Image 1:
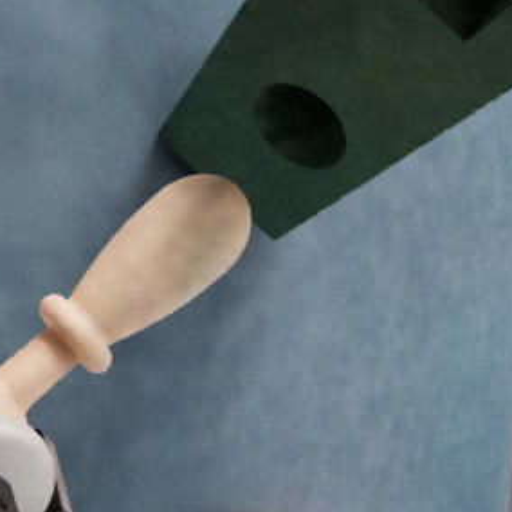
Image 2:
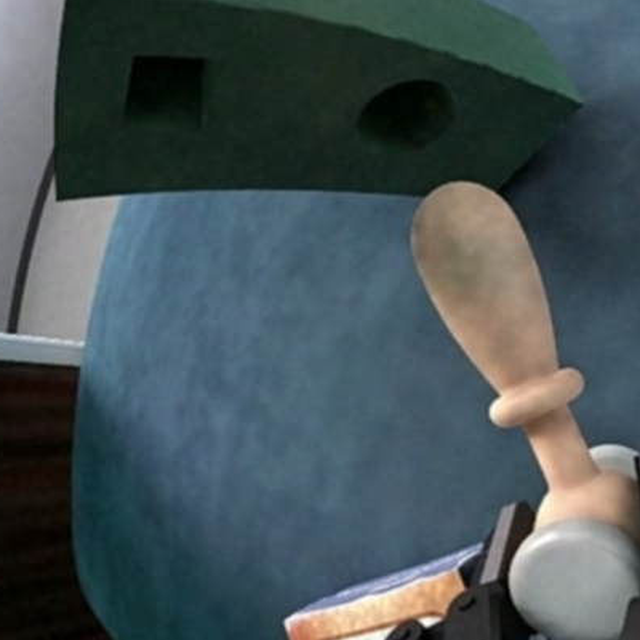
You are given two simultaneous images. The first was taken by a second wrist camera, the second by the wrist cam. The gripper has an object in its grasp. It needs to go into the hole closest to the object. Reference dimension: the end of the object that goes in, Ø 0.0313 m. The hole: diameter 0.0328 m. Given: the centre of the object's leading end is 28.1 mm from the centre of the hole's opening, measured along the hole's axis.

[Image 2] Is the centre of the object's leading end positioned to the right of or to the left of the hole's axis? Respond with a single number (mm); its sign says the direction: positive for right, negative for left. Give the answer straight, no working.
2.3
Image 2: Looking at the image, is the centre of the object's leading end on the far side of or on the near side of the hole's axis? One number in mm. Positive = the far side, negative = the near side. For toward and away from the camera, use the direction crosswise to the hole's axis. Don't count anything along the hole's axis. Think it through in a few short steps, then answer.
Image 2: leading end at (443, 188), hole at (406, 119)
Image 1: leading end at (238, 192), hole at (298, 128)
Let g be the gap along the axis, d the offset away from image 2's camera, and s the offset to the right in image 2
s ≈ 2.3 mm
In image 2 it looks 23.3 mm out along the axis: 0.73 g + 0.69 d - 0.01 s = 23.3
In image 1 it looks -1.6 mm across the axis (right is positive): -0.75 d + 0.66 s = -1.6
Solving: g = 28.0 mm, d = 4.2 mm
Final answer: 4.2
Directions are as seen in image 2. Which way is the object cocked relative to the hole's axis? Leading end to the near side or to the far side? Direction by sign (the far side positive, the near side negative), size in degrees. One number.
-12
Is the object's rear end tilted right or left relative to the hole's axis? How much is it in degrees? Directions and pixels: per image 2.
1° right
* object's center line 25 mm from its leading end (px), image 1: (178, 244)
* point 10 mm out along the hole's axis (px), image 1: (280, 149)
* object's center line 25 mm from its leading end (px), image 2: (476, 263)
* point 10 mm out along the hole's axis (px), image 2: (415, 141)
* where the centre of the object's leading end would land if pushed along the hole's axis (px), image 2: (416, 124)
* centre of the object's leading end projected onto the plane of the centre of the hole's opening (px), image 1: (288, 131)
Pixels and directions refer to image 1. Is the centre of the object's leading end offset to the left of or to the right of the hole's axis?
left
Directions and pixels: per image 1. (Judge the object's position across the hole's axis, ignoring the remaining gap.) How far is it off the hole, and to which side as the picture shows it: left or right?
1.6 mm to the left
